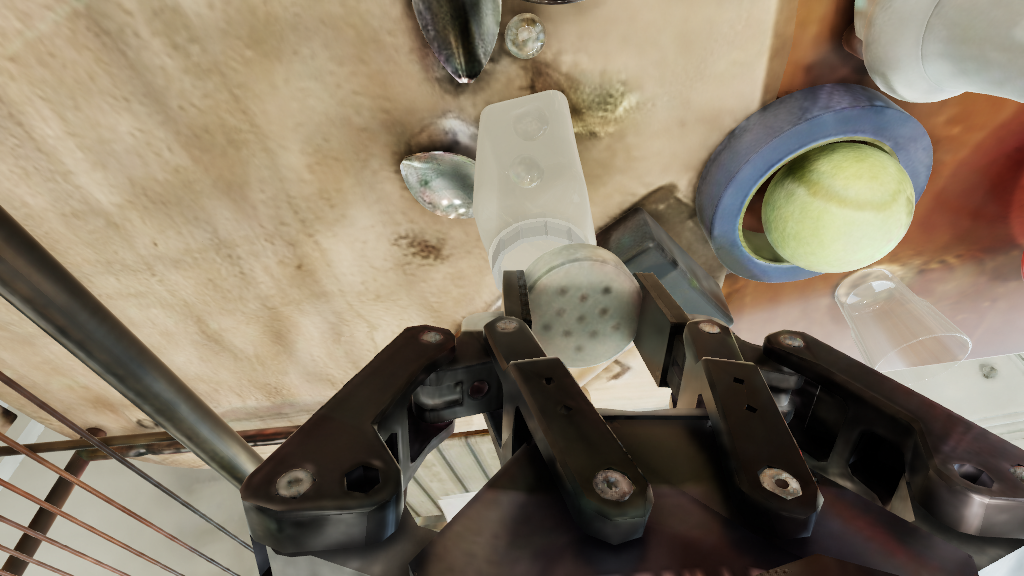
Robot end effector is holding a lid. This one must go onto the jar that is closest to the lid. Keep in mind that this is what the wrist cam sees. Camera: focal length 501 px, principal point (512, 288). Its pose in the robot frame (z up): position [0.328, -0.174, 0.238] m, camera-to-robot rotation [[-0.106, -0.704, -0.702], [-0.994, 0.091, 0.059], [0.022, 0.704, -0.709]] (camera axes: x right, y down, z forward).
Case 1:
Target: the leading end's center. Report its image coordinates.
(573, 296)
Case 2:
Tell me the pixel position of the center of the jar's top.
(541, 273)
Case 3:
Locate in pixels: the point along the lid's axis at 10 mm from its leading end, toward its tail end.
(578, 309)
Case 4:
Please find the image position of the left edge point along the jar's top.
(492, 279)
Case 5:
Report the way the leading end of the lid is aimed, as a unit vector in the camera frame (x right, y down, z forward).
[-0.06, -0.40, 0.92]
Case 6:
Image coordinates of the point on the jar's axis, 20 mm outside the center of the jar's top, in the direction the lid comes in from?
(545, 314)
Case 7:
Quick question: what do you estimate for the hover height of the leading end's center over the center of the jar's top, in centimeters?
0.98
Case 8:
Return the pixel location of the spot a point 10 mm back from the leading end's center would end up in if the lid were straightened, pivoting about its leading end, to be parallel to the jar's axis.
(576, 317)
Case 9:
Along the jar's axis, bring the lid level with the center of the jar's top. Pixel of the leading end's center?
(570, 277)
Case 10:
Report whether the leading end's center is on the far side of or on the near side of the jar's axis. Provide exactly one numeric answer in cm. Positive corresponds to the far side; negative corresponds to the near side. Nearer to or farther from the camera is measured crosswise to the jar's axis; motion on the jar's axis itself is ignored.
0.36
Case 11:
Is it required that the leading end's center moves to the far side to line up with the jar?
no
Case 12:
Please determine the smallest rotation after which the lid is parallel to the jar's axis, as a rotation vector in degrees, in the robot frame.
[-4, -21, 0]
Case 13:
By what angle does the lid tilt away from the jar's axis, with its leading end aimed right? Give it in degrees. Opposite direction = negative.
-5
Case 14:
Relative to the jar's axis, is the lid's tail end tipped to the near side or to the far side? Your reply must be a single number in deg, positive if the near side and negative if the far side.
21
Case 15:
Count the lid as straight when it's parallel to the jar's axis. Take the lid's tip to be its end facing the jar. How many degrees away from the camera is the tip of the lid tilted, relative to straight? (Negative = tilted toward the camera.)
21°
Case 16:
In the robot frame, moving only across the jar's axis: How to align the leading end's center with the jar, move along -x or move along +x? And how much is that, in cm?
0.32 cm +x
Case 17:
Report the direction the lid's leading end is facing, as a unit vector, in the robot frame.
[-0.36, 0.07, -0.93]
